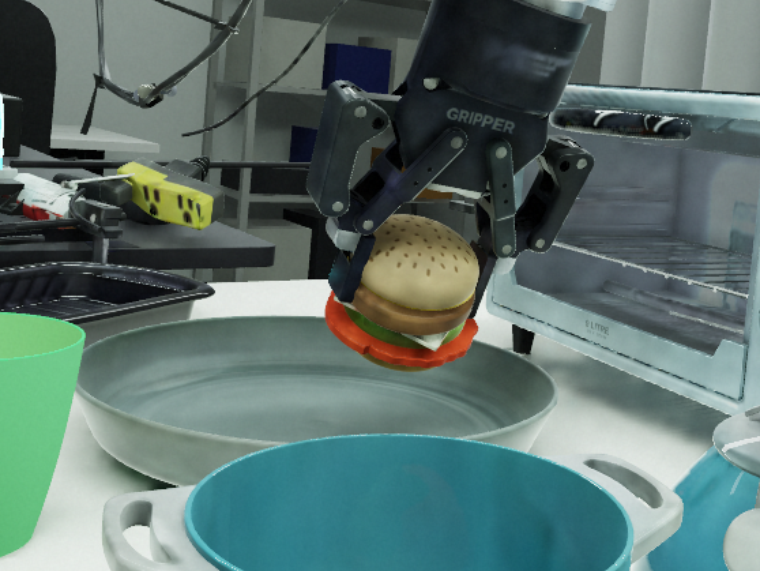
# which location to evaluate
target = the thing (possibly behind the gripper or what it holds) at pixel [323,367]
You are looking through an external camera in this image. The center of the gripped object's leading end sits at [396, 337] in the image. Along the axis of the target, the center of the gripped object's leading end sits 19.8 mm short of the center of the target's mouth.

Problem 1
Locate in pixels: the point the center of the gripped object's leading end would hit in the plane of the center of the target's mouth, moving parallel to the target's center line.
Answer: [393, 373]
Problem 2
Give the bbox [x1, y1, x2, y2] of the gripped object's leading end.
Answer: [342, 302, 450, 373]
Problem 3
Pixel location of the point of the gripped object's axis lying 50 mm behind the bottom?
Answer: [419, 259]
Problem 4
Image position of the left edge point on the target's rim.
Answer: [82, 352]
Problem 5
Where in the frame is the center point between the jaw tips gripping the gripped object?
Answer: [398, 312]
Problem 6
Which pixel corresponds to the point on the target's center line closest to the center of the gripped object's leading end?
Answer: [326, 330]
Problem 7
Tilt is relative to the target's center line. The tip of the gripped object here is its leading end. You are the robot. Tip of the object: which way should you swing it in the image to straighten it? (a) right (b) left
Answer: a
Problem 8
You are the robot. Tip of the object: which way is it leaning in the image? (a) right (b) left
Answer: b
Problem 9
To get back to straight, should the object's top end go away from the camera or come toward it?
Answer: Away
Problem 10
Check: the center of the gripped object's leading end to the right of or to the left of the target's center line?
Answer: Right
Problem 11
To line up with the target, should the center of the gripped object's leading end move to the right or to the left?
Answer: Left
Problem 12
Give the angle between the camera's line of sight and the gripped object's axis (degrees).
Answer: 54°
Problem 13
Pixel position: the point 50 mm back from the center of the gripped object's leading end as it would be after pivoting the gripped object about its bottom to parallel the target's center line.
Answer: [404, 243]
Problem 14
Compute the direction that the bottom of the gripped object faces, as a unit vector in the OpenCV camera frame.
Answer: [-0.28, 0.86, 0.44]
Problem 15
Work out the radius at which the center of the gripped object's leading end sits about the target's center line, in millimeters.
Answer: 36.9 mm
